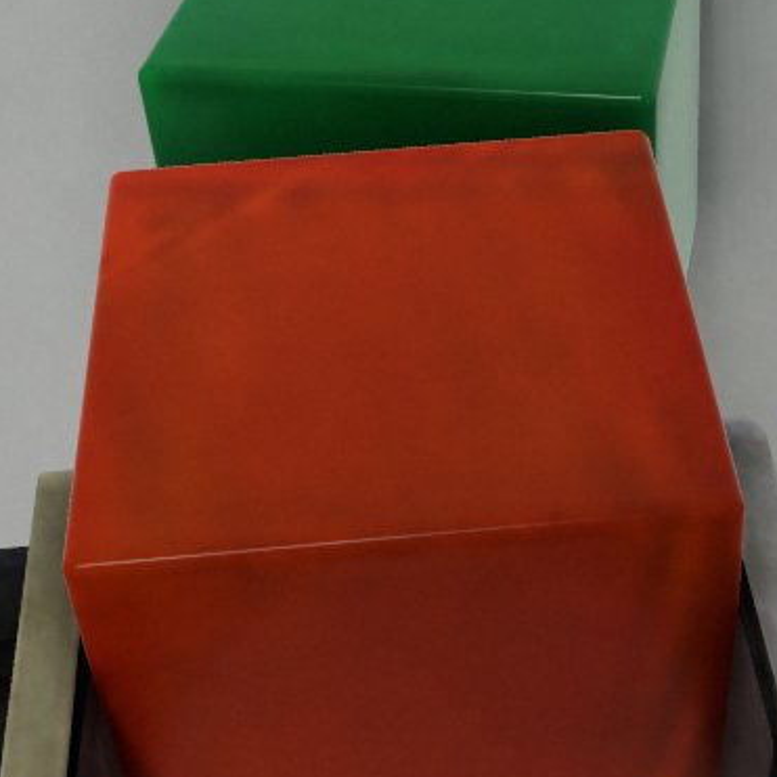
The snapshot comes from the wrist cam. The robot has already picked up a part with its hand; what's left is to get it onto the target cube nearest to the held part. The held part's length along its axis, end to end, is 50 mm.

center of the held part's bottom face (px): (400, 349)
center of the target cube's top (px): (409, 290)
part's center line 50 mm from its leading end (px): (429, 751)
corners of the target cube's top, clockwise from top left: (128, 69), (656, 94), (656, 484), (208, 448)
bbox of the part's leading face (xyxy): [107, 122, 647, 542]
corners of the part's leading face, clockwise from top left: (107, 166), (647, 122), (642, 500), (189, 542)
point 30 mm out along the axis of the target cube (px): (340, 491)
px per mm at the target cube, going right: 9.8
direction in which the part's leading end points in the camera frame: [-0.10, -0.66, 0.75]
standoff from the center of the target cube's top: 7.4 mm
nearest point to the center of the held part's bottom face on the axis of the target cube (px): (393, 335)
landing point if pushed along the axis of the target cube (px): (415, 304)

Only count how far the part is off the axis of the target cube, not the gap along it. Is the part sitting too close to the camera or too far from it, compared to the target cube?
Too far

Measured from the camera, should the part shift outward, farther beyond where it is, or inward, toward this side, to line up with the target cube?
Inward

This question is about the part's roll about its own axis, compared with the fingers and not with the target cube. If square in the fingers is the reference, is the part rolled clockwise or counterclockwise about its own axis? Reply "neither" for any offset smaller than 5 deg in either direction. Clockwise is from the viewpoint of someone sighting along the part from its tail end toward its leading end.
neither

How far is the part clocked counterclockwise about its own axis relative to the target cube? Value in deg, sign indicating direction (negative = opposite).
-1

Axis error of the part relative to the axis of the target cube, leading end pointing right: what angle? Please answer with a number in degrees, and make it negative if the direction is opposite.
-14

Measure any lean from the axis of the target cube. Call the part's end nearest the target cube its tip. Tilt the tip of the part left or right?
Right

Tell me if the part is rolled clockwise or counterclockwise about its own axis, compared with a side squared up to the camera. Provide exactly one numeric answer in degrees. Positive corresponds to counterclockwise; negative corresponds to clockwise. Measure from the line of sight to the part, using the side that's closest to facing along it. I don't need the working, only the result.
1
